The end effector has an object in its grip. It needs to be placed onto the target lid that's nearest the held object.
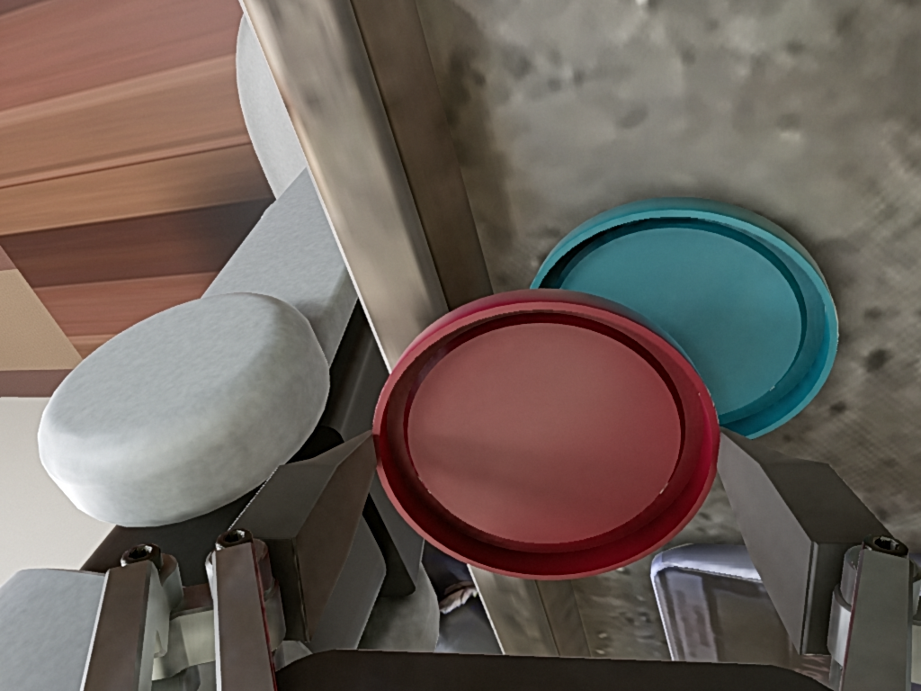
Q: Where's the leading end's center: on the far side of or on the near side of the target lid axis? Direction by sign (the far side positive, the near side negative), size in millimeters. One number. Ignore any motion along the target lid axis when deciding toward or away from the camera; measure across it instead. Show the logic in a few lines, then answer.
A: Leading end at (540, 435), target lid at (668, 345)
Gap along the axis ≈ 36.0 mm
Pushed straight on, it lands at (565, 347)
Its miss has a component of 19.5 px to the far side
Scale that way ≈ 2.8 px/mm
Offset = 19.5 / 2.8 = 7.0 mm
Answer: +7.0
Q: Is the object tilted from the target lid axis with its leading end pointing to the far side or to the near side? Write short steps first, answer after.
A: Leading end at (540, 435)
10 mm back along its center line: (541, 460)
If it were straight, that would be at (532, 465)
The difference has a component of 5.2 px to the near side
At about 2.82 px/mm, that's 5.2 / 2.82 = 1.8 mm
Its back end leans asin(1.8 / 10) = 10° that way, so its leading end points to the far side
Answer: far side
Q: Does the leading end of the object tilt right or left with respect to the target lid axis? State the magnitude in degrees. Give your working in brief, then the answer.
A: Leading end at (540, 435)
10 mm back along its center line: (541, 460)
If it were straight, that would be at (532, 465)
The difference has a component of 7.9 px right
At about 4.27 px/mm, that's 7.9 / 4.27 = 1.9 mm
Its back end leans asin(1.9 / 10) = 11° that way, so its leading end points left
Answer: 11 degrees left
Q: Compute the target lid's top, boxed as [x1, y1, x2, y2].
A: [522, 208, 840, 451]
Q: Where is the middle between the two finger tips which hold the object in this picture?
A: (540, 429)
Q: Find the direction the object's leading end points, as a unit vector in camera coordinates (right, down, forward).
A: [0.10, -0.48, 0.87]
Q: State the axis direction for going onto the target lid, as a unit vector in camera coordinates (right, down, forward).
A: [0.29, -0.61, 0.74]
